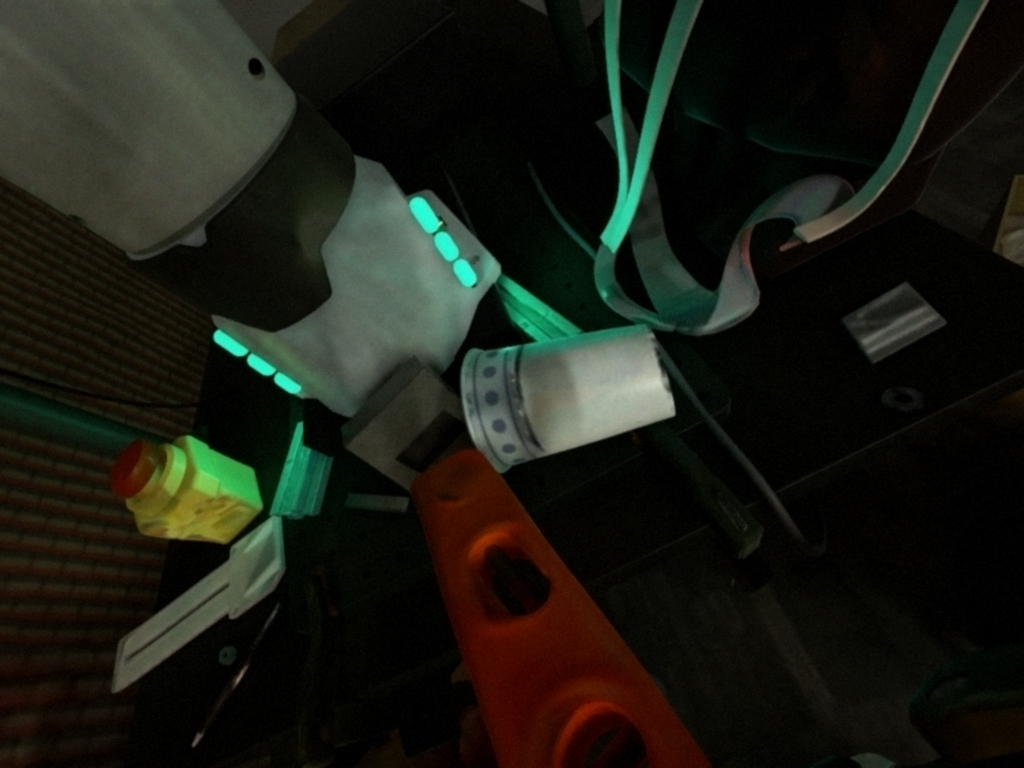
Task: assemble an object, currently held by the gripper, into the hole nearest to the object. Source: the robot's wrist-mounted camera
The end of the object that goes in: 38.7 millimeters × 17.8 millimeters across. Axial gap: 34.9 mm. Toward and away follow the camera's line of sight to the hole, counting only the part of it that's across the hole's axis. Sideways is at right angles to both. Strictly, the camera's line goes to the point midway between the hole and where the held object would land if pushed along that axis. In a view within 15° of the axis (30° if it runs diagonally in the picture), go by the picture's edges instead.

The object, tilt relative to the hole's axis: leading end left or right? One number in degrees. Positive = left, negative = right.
-1

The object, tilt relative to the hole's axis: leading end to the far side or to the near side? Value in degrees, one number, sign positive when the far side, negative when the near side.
-1

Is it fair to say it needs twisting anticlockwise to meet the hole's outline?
Yes

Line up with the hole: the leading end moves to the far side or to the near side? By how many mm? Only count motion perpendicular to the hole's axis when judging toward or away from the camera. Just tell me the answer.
far side, 0.5 mm

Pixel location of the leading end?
[449, 472]

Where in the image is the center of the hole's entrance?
[432, 442]

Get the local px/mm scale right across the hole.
1.8

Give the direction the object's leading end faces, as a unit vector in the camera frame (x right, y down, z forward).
[-0.40, -0.34, 0.85]

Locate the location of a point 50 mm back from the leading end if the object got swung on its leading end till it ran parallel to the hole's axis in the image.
[485, 536]

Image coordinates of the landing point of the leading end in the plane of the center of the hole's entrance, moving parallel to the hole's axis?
[432, 441]
